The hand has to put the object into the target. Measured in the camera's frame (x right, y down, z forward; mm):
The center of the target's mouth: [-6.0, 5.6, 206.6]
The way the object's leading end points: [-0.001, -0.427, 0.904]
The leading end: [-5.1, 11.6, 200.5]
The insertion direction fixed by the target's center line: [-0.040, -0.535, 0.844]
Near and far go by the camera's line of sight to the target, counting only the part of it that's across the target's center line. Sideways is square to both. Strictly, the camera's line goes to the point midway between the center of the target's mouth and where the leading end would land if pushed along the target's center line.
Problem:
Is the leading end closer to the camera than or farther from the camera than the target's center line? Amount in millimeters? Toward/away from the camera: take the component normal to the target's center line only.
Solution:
farther, 2 mm
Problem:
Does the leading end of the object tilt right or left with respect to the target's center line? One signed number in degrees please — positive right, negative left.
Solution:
2.1
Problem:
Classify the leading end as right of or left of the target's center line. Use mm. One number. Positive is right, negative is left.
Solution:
1
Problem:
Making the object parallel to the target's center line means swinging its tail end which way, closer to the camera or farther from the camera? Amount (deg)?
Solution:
farther, 7.1°
